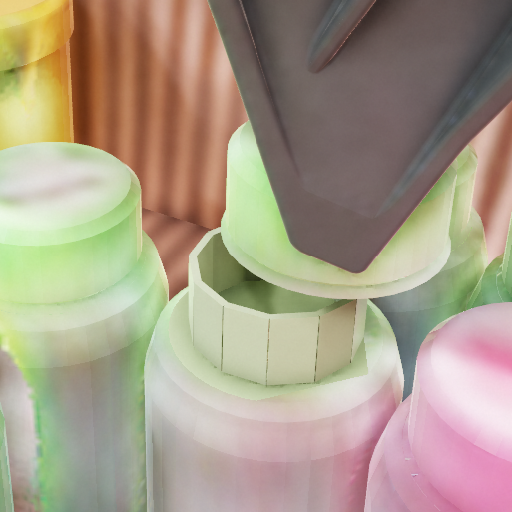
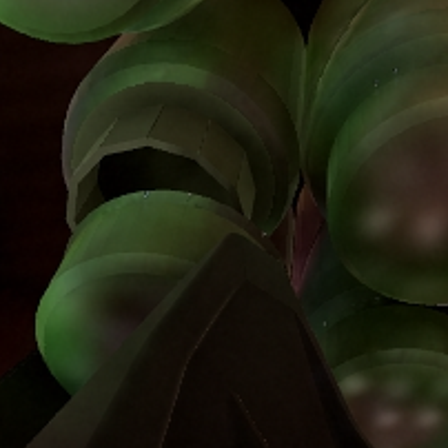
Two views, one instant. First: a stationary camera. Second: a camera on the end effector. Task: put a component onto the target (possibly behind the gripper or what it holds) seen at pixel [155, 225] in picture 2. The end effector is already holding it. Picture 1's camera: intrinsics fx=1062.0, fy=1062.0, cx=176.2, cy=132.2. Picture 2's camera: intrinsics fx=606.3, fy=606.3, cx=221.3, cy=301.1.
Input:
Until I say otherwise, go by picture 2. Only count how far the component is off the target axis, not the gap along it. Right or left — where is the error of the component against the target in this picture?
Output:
Right
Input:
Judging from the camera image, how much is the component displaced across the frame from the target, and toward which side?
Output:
7.0 mm toward the right
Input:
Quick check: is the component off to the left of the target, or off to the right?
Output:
It's off to the right.
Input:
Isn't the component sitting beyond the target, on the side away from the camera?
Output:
Yes
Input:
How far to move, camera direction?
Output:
6.0 mm toward the camera.
